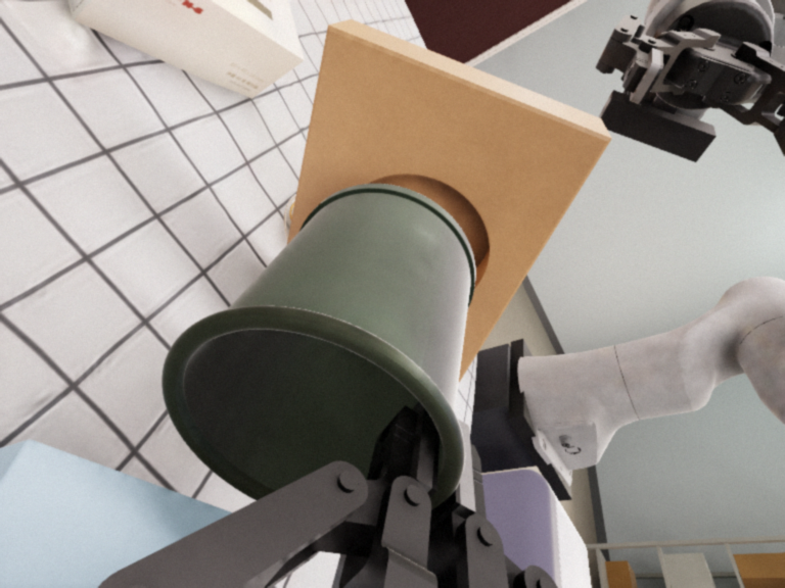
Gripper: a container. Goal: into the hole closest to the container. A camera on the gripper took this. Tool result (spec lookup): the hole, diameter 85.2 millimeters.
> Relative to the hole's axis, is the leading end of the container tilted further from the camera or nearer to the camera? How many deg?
Further, 1°
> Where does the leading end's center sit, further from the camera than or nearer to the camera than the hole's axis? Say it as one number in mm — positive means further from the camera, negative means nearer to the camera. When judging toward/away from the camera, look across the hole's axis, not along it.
-10.6
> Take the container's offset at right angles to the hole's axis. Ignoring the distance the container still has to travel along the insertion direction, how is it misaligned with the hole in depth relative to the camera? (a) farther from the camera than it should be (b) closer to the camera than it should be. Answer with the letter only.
b
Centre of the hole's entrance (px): (410, 249)
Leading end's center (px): (384, 270)
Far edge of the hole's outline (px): (386, 303)
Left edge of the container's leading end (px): (301, 234)
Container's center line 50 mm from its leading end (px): (352, 338)
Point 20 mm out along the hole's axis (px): (403, 267)
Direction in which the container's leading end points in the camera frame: [0.22, -0.55, 0.81]
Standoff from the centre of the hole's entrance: 44.0 mm
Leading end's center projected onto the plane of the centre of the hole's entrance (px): (404, 227)
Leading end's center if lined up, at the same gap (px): (392, 293)
